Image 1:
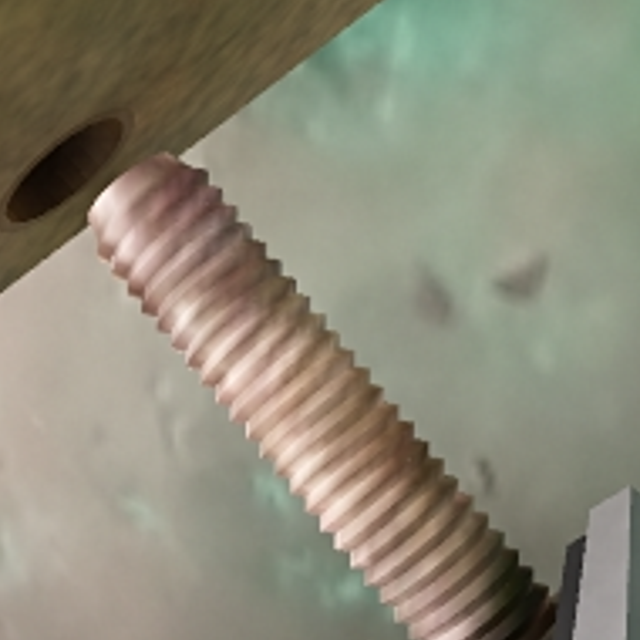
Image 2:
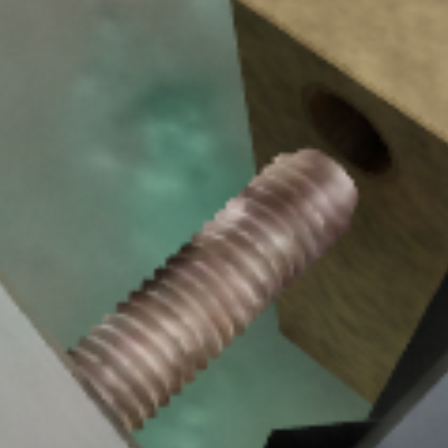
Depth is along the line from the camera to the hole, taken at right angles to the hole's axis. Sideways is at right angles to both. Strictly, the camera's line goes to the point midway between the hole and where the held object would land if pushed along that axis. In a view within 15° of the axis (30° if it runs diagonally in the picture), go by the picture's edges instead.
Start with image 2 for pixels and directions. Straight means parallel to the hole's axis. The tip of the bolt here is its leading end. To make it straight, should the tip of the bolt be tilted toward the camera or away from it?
The tip should be tilted 3° toward the camera.
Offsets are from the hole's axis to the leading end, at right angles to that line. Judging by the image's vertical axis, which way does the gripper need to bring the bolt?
Up
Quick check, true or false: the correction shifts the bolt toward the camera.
True
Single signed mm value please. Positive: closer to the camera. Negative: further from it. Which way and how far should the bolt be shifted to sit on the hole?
2
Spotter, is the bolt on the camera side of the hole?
No
